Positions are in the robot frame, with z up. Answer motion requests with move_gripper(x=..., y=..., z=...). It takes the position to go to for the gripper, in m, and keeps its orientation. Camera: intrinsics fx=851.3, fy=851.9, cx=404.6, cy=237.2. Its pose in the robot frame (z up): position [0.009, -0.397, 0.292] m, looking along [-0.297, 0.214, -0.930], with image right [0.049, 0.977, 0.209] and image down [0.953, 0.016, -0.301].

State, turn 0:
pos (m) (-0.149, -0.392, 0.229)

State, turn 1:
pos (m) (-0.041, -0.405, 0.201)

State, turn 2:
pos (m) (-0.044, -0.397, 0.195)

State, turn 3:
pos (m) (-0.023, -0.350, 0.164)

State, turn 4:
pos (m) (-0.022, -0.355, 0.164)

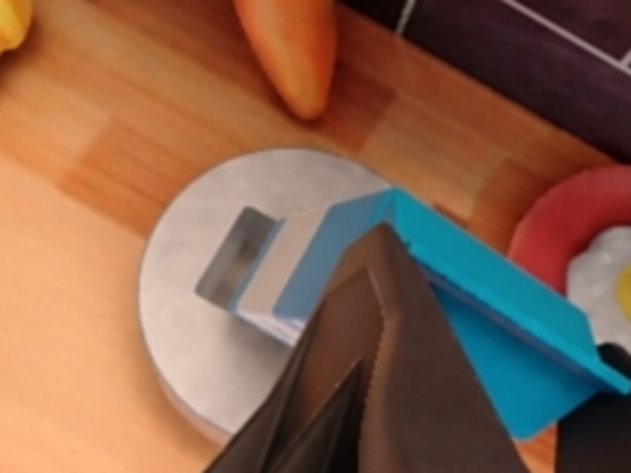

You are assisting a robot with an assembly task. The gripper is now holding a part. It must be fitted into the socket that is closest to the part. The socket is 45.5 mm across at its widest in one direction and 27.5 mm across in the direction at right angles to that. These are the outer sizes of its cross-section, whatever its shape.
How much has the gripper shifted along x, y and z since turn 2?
(0.022, 0.042, -0.031)
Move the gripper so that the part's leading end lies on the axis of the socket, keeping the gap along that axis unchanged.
move_gripper(x=-0.029, y=-0.362, z=0.164)
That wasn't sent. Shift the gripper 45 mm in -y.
move_gripper(x=-0.022, y=-0.400, z=0.164)
